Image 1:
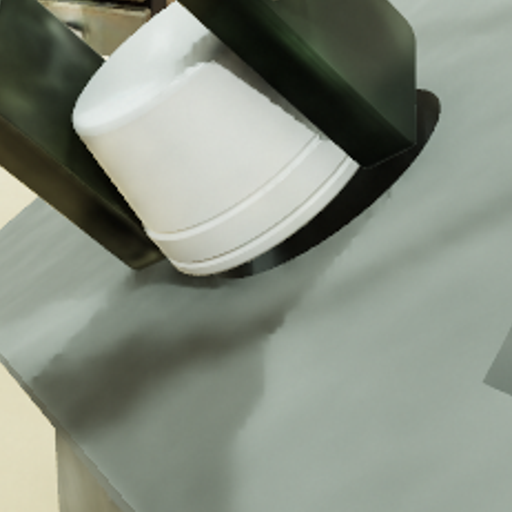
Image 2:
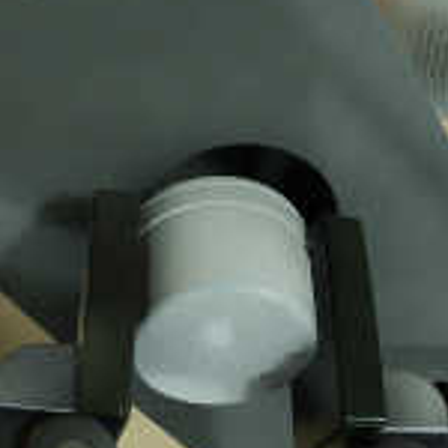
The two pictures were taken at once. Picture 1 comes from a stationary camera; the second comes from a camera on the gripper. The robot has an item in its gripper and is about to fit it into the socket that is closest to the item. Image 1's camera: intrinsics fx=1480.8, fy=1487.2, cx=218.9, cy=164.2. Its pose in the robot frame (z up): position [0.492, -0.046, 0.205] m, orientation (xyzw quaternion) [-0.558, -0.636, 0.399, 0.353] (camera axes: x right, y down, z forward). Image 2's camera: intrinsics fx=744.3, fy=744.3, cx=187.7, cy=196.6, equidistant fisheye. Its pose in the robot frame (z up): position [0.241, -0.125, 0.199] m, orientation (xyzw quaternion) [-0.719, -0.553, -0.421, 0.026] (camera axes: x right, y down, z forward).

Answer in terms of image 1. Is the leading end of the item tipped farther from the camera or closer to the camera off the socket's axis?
farther
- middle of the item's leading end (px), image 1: (274, 183)
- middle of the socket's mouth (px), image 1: (320, 181)
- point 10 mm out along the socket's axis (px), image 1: (274, 121)
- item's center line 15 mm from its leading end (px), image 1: (202, 96)
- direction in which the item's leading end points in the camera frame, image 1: [0.60, 0.72, 0.35]
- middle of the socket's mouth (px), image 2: (239, 231)
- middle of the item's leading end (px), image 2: (213, 248)
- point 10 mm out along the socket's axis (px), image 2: (244, 267)
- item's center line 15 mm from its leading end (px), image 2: (219, 313)
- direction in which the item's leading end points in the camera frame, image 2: [-0.04, -0.64, 0.77]
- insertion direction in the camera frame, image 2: [-0.03, -0.58, 0.82]
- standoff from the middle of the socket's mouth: 3 mm
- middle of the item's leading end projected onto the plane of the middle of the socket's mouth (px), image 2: (212, 236)
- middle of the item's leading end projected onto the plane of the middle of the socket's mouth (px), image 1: (289, 203)
